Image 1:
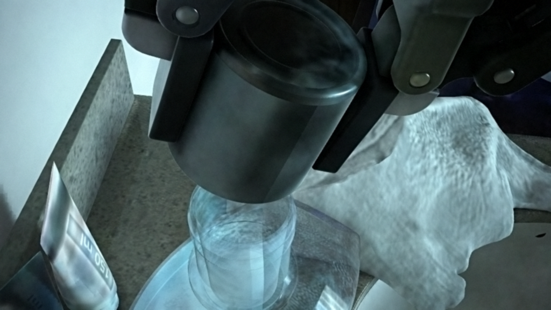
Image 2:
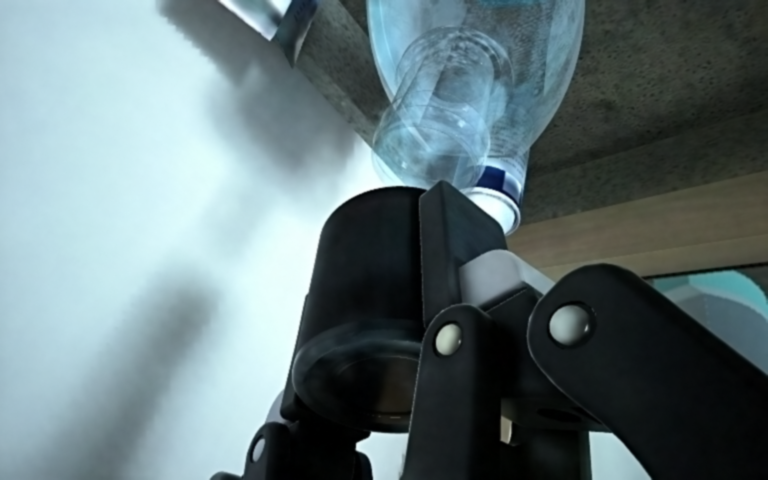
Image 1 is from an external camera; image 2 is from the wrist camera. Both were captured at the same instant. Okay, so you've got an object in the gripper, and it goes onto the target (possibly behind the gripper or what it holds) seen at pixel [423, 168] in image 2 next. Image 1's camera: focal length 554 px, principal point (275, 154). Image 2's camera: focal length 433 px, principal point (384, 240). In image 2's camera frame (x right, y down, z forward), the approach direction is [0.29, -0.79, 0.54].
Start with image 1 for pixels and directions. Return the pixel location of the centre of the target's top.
(242, 202)
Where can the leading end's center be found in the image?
(239, 143)
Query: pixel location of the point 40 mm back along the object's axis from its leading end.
(289, 39)
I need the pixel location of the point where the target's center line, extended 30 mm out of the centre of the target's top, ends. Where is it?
(240, 141)
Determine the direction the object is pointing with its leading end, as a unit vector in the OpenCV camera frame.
[-0.35, 0.60, 0.72]
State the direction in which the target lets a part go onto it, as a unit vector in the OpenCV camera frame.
[-0.03, 0.66, 0.75]
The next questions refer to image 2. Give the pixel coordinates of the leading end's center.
(397, 248)
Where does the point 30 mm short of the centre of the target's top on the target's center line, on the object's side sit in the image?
(396, 245)
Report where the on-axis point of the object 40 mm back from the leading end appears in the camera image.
(390, 382)
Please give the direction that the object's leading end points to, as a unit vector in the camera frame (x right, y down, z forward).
[0.06, -0.67, 0.74]
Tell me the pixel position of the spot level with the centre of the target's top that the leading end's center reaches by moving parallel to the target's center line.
(424, 171)
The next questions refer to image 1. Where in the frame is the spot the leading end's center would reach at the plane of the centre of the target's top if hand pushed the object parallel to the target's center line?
(240, 204)
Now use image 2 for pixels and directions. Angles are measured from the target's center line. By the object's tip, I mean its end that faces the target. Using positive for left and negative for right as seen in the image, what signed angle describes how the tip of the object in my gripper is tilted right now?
11°
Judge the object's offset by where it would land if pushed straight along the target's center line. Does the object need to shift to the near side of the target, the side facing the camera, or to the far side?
near
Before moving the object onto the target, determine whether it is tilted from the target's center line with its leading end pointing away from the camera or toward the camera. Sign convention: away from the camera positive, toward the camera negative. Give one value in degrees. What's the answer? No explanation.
15
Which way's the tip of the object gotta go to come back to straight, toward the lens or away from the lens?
Toward
